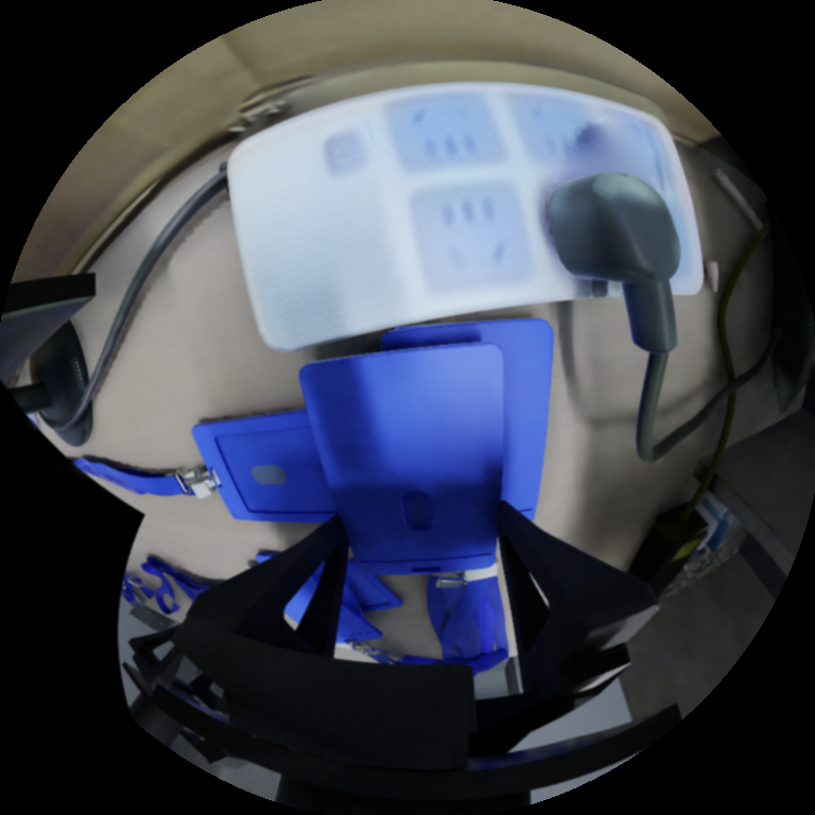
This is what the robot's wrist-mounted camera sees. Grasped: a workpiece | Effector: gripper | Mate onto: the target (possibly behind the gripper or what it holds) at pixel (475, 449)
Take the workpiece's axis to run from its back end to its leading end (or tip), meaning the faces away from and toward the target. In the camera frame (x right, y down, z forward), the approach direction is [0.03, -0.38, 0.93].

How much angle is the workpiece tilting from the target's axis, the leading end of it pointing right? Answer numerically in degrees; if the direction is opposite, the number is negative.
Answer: 1

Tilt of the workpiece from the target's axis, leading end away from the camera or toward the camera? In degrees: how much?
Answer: away, 1°

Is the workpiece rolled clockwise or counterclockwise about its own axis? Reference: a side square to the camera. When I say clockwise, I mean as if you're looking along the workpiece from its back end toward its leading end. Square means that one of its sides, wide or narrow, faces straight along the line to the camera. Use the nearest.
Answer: counterclockwise

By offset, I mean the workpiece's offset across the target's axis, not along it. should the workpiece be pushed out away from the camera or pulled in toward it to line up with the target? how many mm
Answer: pulled in toward the camera, 2.6 mm

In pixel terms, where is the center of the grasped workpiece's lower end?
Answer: (415, 486)

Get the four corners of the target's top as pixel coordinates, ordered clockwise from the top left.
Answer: (377, 332), (551, 317), (534, 524), (412, 539)

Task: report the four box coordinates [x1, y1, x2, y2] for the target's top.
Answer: [377, 317, 551, 539]

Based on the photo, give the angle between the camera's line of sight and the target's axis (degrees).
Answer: 32°

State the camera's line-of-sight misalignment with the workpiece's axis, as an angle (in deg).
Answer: 37°

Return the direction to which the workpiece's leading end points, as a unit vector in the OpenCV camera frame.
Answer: [0.05, -0.37, 0.93]

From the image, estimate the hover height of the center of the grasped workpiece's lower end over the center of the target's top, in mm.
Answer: 16.9 mm

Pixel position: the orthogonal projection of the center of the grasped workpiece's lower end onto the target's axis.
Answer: (482, 470)

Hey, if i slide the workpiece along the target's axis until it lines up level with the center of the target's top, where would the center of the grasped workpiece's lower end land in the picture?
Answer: (415, 464)
